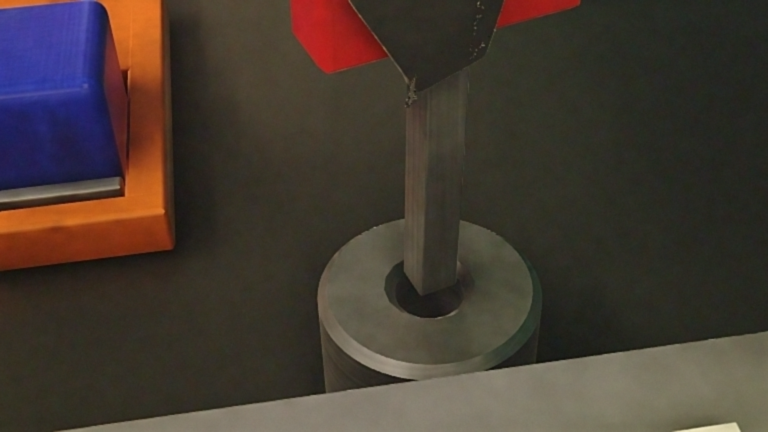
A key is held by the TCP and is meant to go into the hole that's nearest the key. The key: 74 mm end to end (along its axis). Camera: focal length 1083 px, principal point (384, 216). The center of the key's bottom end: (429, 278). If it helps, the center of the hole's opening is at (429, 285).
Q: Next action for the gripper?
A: It's lined up and straight, so push it straight in.
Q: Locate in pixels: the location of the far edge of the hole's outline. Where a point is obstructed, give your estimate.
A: (429, 255)
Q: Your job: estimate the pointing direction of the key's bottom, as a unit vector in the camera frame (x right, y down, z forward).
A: [0.00, 0.73, 0.68]
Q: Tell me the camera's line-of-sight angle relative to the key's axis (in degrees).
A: 44°
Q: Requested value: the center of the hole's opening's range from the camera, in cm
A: 21.2 cm
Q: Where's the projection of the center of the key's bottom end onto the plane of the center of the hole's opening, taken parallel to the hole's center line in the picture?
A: (429, 282)
